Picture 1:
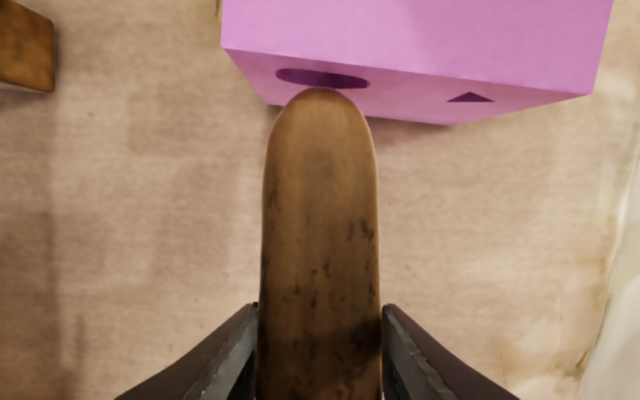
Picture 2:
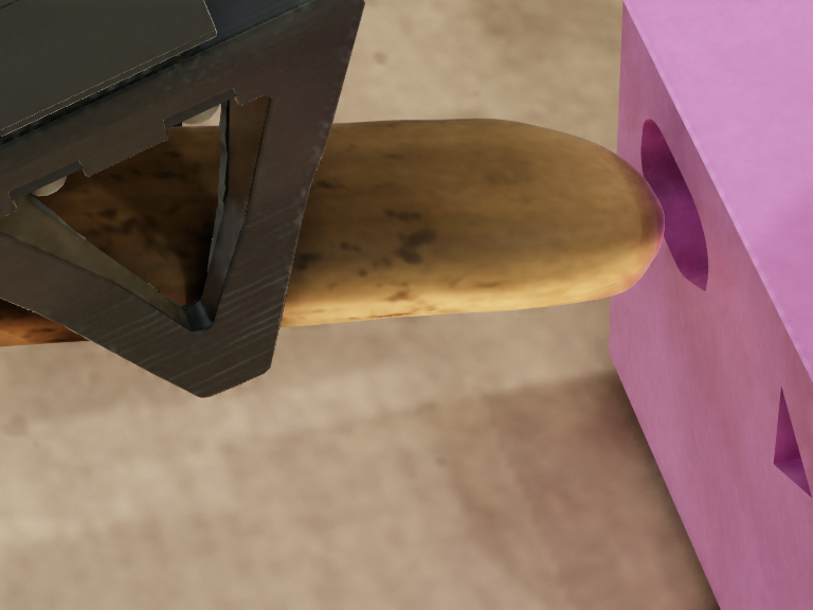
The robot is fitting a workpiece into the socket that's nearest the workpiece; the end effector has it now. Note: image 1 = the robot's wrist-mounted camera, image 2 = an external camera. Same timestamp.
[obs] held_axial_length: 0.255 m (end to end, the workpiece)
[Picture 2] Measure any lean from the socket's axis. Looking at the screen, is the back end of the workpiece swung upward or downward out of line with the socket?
upward
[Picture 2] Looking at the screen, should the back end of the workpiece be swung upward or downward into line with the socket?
downward
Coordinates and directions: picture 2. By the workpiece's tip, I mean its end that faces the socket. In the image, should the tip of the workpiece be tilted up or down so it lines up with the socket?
up
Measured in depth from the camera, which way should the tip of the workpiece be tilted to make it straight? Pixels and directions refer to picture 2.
Toward the camera
